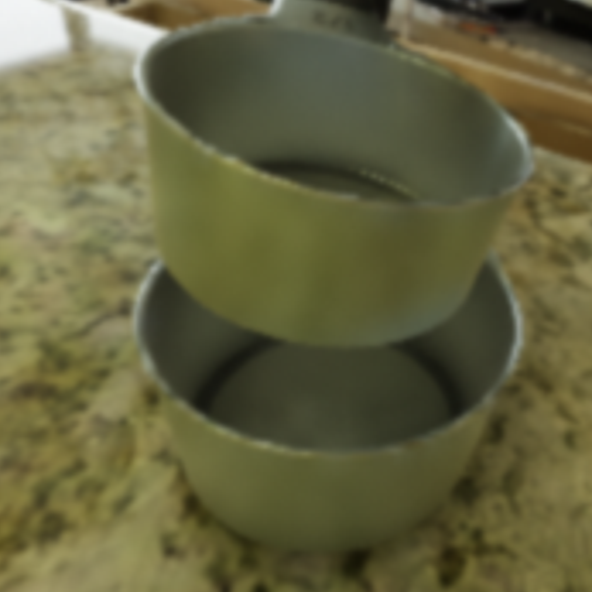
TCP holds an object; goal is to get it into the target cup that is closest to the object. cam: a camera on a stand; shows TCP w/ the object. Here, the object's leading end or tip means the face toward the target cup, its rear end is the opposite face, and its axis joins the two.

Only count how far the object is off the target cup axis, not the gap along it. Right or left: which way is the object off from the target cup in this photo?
It's off to the left.
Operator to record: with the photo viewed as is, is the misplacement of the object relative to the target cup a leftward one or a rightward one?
Leftward
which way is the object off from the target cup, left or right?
left
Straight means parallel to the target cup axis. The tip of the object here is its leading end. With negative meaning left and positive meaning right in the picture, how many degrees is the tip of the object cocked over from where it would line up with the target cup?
-6°
